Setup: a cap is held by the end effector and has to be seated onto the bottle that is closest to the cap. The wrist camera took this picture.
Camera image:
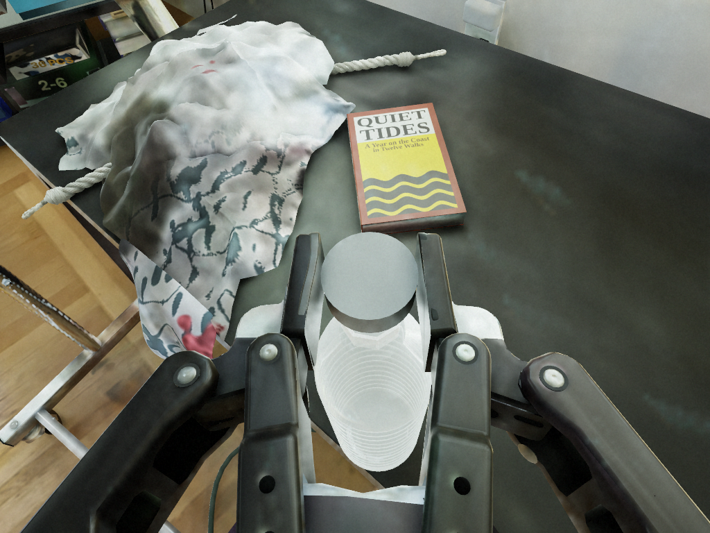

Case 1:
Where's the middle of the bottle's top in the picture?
[371, 311]
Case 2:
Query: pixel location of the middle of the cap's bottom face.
[370, 289]
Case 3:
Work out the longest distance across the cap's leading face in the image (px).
90 px
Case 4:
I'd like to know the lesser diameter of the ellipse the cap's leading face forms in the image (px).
82 px
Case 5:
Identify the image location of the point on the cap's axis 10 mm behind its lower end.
[369, 276]
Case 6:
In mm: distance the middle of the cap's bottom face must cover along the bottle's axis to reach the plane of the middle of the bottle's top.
25.7 mm
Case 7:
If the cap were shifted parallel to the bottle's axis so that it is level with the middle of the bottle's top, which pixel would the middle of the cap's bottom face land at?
[371, 324]
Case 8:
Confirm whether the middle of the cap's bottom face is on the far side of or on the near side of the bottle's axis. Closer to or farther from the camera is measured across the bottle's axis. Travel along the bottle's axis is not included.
Near side
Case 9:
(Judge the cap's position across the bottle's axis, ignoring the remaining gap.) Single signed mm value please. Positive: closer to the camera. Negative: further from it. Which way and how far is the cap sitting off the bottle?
5.6
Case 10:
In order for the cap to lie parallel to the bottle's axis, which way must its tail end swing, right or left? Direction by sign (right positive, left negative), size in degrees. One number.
0
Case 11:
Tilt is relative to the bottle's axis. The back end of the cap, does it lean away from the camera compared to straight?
No
